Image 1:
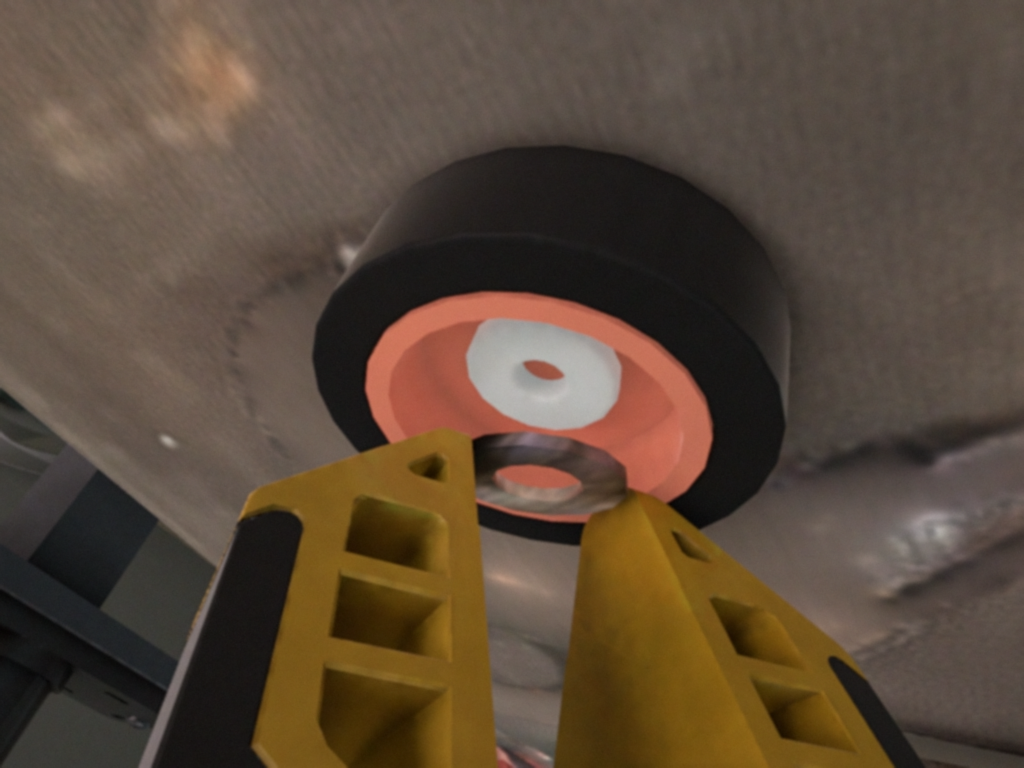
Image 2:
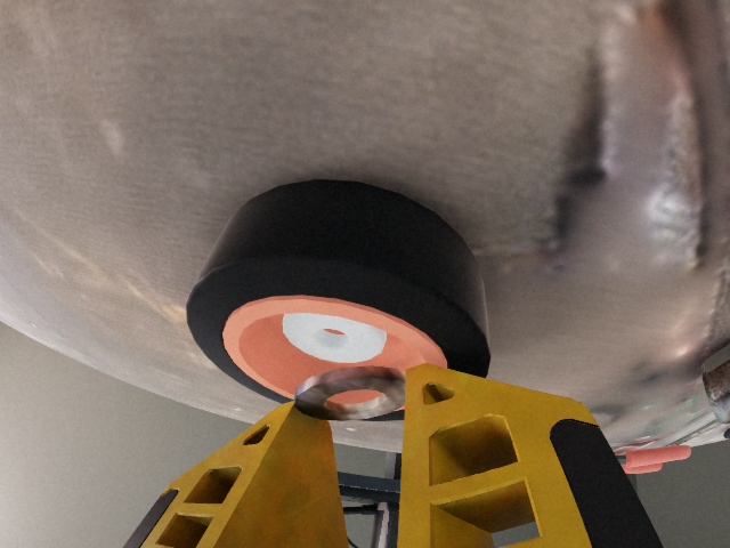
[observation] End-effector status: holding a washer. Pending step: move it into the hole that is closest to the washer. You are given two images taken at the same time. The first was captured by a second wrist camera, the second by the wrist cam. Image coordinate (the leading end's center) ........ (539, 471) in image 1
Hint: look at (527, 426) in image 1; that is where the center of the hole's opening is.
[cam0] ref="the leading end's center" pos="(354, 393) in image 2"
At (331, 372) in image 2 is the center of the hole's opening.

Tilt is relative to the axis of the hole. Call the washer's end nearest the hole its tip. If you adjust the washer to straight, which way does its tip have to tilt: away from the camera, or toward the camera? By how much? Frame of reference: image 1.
Away from the camera, 9.7 degrees

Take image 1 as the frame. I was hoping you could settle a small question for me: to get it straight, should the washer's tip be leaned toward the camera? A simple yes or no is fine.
No

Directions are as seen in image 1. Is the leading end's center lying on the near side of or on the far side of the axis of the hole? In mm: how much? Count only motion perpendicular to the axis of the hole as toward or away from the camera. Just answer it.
Far side, 4 mm

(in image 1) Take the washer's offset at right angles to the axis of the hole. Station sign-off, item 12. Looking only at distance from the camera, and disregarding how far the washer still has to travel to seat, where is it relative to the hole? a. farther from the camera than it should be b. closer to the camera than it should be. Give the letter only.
a

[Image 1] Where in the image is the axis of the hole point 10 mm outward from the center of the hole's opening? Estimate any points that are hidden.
(509, 481)

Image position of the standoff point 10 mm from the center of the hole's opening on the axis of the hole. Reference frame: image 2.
(323, 414)

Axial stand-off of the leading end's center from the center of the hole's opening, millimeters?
4 mm

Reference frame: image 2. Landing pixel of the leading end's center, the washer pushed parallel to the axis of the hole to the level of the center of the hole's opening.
(357, 376)

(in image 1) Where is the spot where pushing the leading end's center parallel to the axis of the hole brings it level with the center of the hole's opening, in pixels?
(545, 449)

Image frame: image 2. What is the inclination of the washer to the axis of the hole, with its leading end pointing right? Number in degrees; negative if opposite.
-13.4

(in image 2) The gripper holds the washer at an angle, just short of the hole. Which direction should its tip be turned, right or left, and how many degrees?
Right, 13.4 degrees
